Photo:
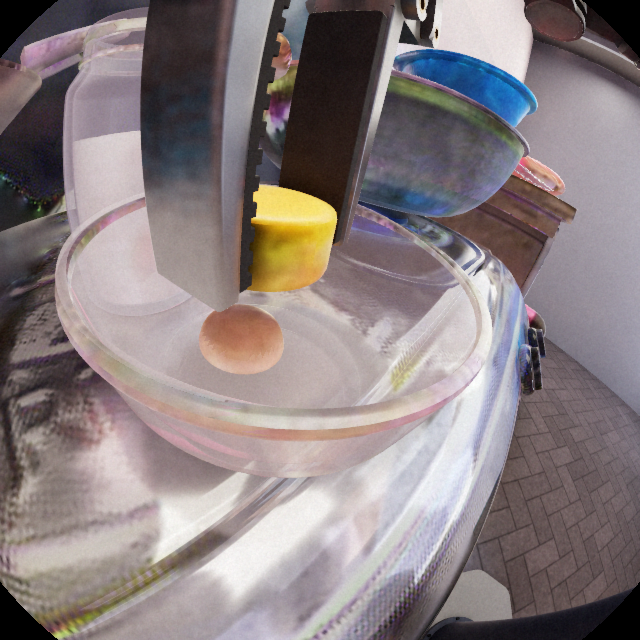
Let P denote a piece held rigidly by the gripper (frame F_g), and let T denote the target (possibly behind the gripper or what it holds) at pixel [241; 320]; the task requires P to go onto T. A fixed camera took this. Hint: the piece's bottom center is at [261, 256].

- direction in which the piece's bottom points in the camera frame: [-0.22, 0.78, 0.59]
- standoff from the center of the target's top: 19.2 mm
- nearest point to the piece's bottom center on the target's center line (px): [246, 256]
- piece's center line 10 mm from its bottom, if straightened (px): [266, 217]
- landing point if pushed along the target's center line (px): [254, 320]
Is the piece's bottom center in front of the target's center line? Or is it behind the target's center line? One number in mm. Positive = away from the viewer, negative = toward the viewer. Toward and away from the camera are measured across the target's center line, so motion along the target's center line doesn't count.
0.5
